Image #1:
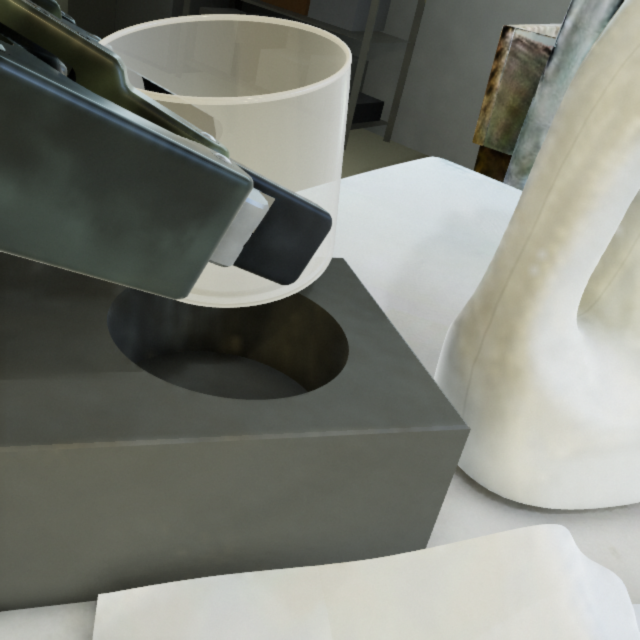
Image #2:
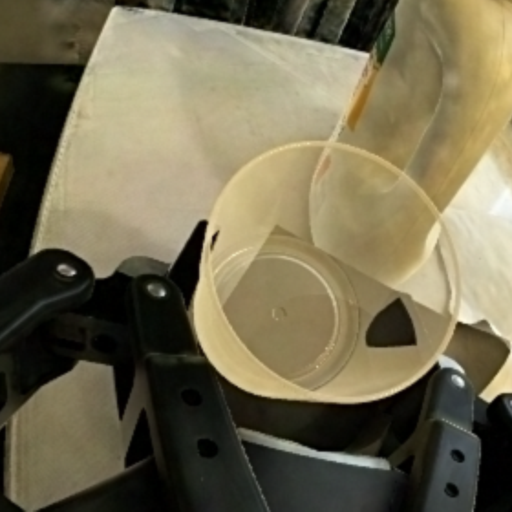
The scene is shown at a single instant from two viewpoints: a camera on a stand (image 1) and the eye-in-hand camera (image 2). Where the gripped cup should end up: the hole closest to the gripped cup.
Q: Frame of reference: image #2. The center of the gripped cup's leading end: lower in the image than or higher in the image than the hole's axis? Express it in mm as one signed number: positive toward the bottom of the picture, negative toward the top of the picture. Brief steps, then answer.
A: Leading end at (278, 314), hole at (330, 369)
Gap along the axis ≈ 8.3 mm
Pushed straight in, it lands at (271, 323)
Its miss has a component of 41.7 px toward the top of the picture
Scale that way ≈ 2.46 px/mm
Offset = 41.7 / 2.46 = 17.0 mm
Answer: -17.0

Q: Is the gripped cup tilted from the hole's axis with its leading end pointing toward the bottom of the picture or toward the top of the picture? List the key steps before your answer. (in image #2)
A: Leading end at (278, 314)
50 mm back along its center line: (333, 271)
If it were straight, that would be at (336, 234)
The difference has a component of 35.6 px toward the bottom of the picture
At about 3.25 px/mm, that's 35.6 / 3.25 = 11.0 mm
Its back end leans asin(11.0 / 50) = 13° that way, so its leading end points toward the top of the picture
Answer: up
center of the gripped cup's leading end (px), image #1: (232, 254)
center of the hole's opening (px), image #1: (231, 327)
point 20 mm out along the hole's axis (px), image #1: (243, 261)
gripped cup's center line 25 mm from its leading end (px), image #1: (228, 177)
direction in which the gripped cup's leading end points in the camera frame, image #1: [-0.03, 0.80, 0.60]
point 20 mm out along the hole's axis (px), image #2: (355, 351)
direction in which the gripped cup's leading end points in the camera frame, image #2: [-0.25, 0.55, 0.80]
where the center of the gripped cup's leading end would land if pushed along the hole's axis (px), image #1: (228, 278)
